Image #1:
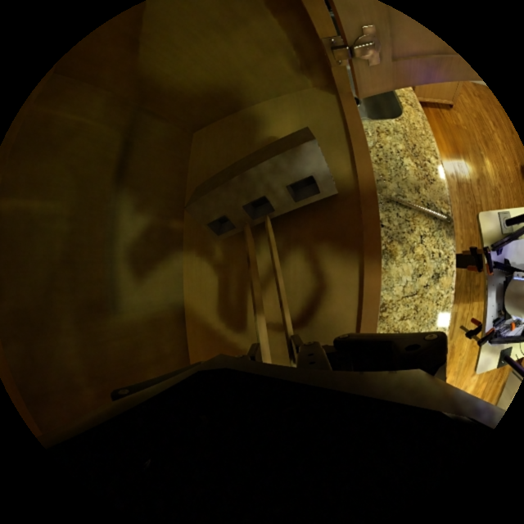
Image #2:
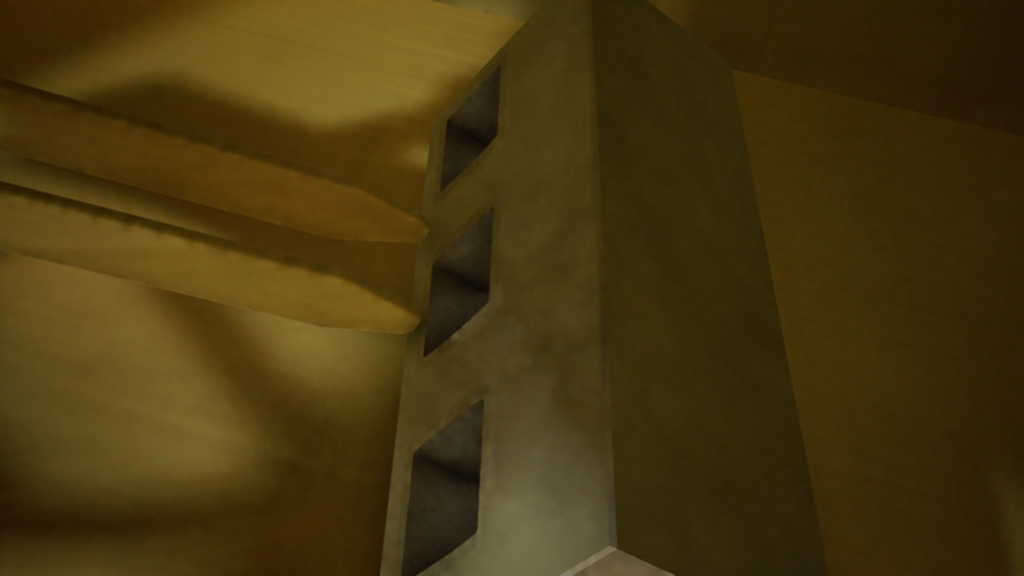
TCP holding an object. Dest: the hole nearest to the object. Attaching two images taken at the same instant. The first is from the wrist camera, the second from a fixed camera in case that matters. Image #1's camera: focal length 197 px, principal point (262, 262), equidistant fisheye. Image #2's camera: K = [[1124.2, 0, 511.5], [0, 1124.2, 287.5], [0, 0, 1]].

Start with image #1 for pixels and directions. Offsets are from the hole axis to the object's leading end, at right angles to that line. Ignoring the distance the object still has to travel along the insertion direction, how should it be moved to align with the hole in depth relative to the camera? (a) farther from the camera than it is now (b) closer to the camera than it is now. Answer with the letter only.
b

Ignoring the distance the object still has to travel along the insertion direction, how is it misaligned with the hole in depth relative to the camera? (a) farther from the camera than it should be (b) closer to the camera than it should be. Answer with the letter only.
a

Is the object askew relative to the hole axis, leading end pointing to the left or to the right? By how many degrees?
left, 12°

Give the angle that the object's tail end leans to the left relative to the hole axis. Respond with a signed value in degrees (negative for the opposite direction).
-12

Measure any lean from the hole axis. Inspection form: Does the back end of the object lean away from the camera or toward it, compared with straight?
The back end leans 9° away from the camera.

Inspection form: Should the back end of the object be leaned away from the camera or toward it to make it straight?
The back end should be leaned 9° toward the camera.

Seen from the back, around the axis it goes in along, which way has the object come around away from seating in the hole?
Clockwise

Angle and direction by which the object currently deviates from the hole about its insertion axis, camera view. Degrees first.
9° clockwise

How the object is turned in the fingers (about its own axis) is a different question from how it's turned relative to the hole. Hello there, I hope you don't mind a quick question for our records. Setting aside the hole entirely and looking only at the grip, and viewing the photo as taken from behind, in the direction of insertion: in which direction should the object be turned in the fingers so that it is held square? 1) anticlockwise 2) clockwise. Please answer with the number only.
2

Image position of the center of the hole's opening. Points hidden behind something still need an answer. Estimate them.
(258, 208)

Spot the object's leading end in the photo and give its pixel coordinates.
(257, 220)

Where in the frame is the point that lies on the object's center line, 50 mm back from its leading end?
(264, 264)

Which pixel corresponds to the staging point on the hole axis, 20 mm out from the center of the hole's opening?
(257, 221)

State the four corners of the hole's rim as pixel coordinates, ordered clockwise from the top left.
(241, 206), (265, 195), (275, 210), (252, 220)

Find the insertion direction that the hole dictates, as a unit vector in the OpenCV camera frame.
[0.05, -0.79, 0.61]

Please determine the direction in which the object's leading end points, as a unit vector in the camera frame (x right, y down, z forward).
[-0.14, -0.88, 0.45]

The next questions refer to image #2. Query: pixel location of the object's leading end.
(421, 275)

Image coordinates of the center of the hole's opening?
(458, 281)

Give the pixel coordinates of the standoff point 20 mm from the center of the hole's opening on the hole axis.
(370, 232)

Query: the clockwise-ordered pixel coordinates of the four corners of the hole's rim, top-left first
(432, 261), (493, 204), (488, 303), (422, 360)

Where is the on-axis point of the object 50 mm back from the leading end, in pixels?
(169, 209)

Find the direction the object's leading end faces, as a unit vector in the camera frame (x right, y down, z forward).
[0.91, 0.24, 0.33]

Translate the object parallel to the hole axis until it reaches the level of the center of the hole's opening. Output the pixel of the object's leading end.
(430, 280)

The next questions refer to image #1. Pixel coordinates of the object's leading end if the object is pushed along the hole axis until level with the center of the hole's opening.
(257, 218)

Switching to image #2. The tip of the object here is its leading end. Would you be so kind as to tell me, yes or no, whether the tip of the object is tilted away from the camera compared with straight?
No

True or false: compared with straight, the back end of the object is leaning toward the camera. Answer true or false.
false
